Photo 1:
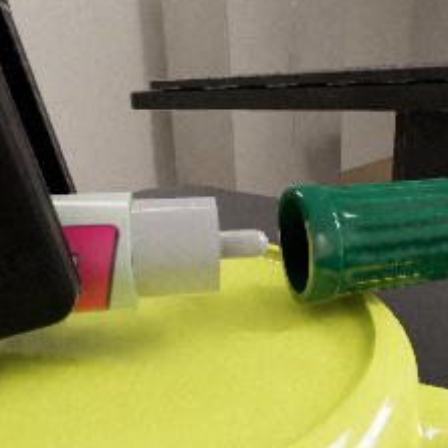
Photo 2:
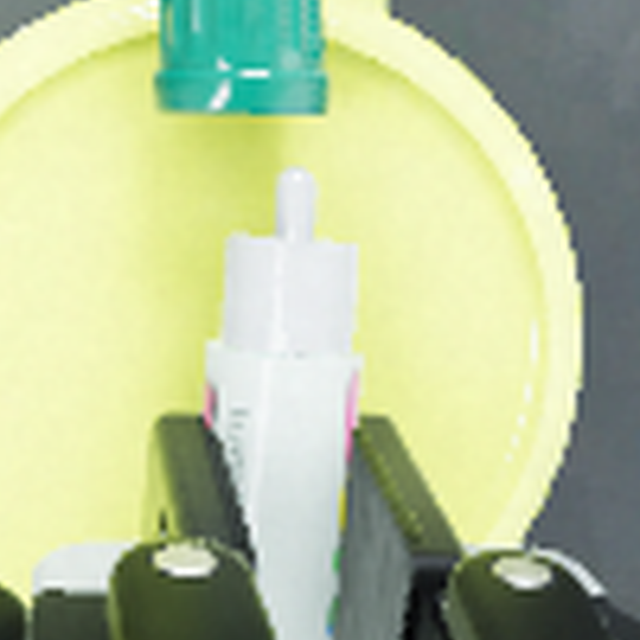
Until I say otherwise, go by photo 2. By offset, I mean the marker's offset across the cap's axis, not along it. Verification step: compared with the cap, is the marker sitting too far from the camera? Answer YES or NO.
NO

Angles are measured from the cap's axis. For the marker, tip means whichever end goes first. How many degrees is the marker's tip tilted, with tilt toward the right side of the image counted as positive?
3.0°

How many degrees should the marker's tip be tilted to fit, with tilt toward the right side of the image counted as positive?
-3.0°

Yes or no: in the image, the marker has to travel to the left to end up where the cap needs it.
Yes

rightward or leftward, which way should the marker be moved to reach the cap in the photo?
leftward

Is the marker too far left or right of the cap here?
right

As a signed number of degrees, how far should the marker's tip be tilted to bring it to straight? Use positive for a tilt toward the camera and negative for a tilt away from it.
+3.3°

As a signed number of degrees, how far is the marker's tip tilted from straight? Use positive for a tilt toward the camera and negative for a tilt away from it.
-3.3°

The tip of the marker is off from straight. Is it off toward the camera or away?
away
